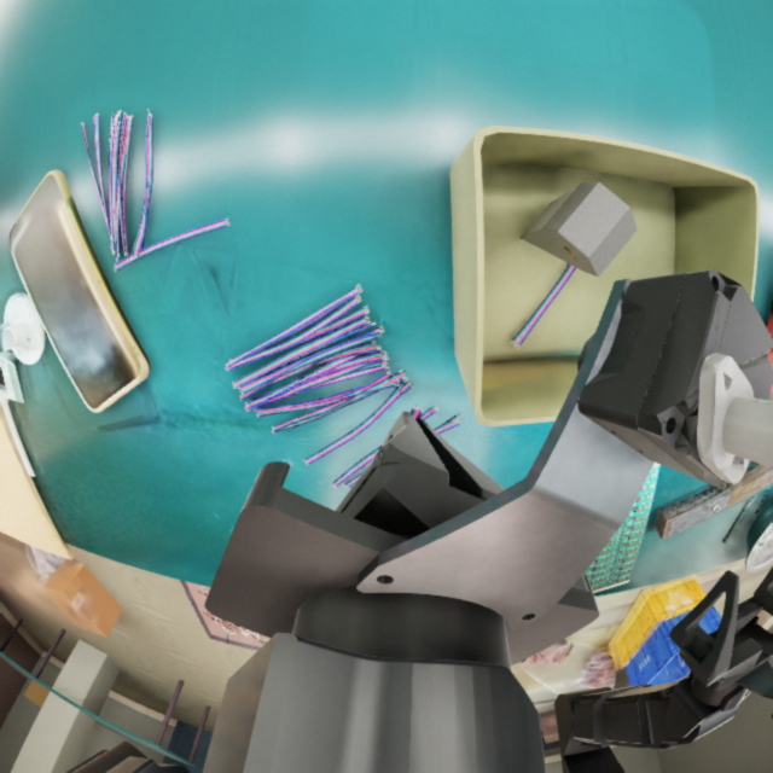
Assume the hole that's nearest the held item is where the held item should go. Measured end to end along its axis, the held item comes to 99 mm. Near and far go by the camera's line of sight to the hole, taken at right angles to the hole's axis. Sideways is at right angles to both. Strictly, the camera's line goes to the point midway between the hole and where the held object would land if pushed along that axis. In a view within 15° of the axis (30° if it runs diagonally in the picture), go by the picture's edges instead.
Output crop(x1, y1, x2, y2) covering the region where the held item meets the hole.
crop(340, 140, 640, 440)
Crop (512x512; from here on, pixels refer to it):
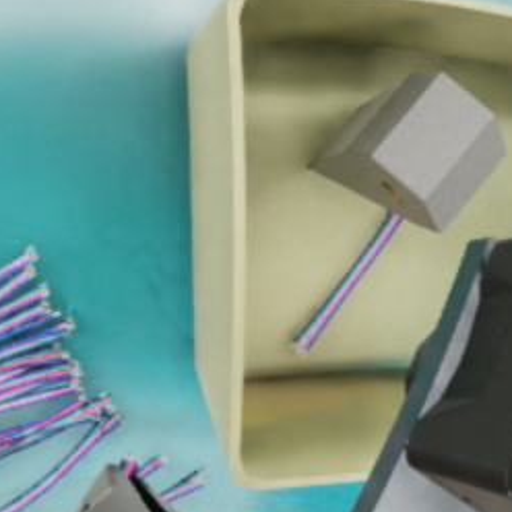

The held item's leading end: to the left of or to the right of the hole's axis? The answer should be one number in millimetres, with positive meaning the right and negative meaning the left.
-4.3

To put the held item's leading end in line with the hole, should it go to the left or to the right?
Right

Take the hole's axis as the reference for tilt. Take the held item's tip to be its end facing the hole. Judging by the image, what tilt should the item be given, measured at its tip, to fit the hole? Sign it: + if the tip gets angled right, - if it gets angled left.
10.3°

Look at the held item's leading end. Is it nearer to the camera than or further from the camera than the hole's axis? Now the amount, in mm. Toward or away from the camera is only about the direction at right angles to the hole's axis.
Can't tell exactly from this view: probably between 4.0 mm nearer and 7.0 mm further. I'd look again from closer, or from another side.

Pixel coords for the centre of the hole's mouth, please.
[392, 192]

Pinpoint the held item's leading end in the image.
[135, 455]

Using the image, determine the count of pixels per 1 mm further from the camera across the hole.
0.9

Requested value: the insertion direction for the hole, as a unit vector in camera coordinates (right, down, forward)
[0.61, -0.71, -0.35]

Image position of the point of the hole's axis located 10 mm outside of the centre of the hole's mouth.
[367, 221]

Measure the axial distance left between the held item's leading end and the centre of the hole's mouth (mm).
94.6

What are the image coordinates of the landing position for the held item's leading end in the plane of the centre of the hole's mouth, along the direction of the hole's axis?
[377, 182]

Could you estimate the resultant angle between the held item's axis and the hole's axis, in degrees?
12.5
